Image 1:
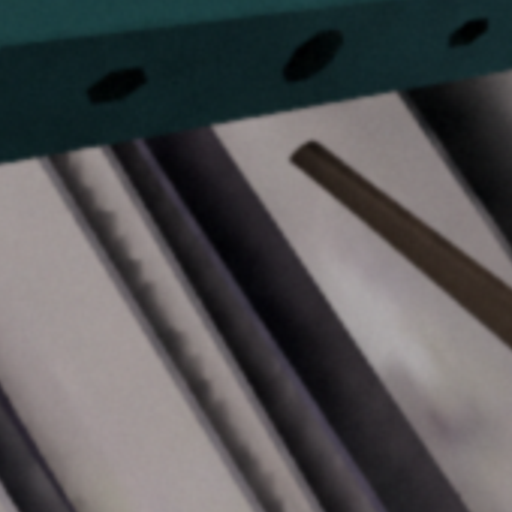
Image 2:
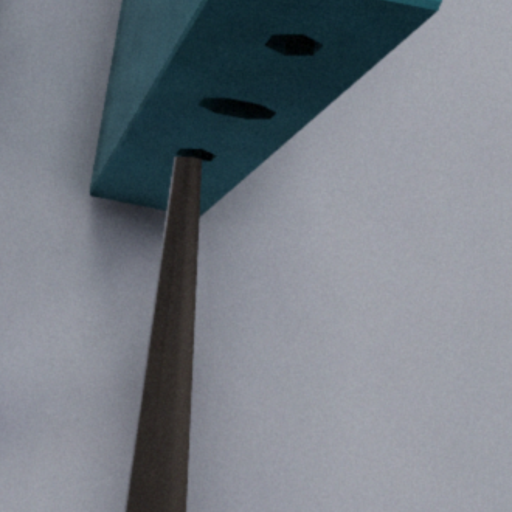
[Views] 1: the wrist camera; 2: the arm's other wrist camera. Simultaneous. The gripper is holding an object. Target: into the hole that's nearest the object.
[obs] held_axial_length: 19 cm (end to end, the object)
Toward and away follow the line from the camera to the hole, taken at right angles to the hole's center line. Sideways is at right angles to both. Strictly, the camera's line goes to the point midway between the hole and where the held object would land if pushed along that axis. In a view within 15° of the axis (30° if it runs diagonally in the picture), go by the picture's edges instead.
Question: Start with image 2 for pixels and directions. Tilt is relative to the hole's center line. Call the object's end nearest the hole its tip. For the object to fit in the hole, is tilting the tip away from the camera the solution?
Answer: Yes
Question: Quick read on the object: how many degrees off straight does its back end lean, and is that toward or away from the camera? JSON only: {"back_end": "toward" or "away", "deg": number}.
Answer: {"back_end": "away", "deg": 12}
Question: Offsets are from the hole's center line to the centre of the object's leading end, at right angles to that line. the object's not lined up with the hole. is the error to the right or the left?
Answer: to the left
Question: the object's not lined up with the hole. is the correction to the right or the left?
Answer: to the right
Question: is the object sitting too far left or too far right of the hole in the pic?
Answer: too far left
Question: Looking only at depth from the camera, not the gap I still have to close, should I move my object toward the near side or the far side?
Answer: Toward the far side.
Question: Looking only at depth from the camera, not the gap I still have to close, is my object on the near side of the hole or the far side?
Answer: It's on the near side.
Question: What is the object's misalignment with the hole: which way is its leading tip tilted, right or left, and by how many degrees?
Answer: Left, 3 degrees
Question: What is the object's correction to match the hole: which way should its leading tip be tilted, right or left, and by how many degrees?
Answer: Right, 3 degrees
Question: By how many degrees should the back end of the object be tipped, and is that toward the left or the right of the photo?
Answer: 3°, toward the left.
